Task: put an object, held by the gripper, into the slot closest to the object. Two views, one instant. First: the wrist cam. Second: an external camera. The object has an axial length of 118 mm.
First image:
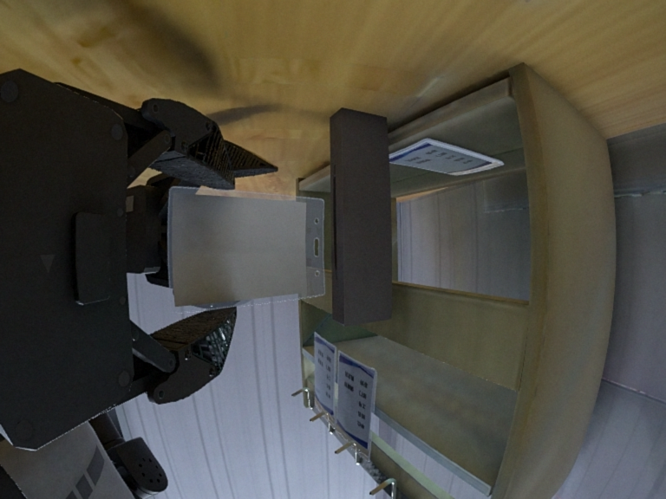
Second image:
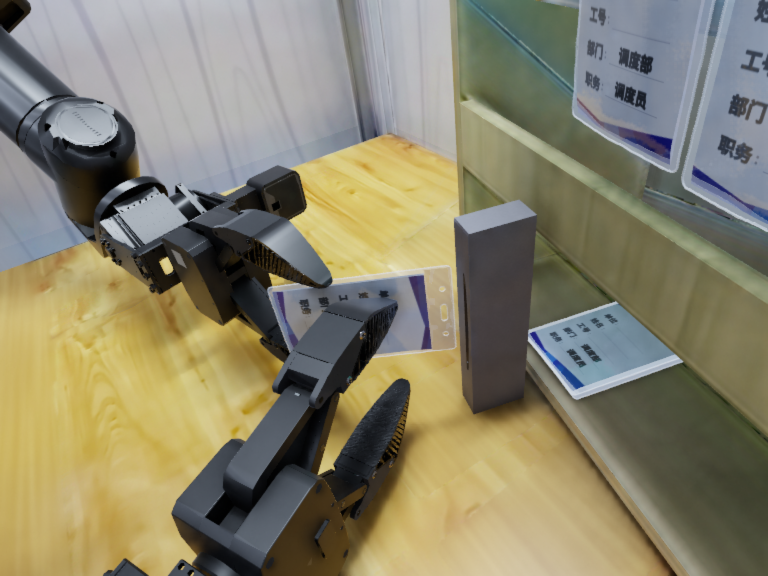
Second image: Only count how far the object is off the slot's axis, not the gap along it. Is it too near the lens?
Yes

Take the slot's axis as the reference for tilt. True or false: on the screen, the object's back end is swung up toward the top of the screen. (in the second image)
True

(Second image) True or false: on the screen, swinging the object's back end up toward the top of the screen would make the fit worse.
True

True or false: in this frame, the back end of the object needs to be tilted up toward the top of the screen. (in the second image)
False

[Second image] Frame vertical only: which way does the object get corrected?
Toward the bottom

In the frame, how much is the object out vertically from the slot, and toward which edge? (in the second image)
13.1 mm, toward the top edge

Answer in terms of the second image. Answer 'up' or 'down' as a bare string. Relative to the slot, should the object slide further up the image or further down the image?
down

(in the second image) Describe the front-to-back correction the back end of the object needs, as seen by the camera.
Leaning toward the camera

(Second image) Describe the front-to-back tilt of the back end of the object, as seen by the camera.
Leaning away from the camera
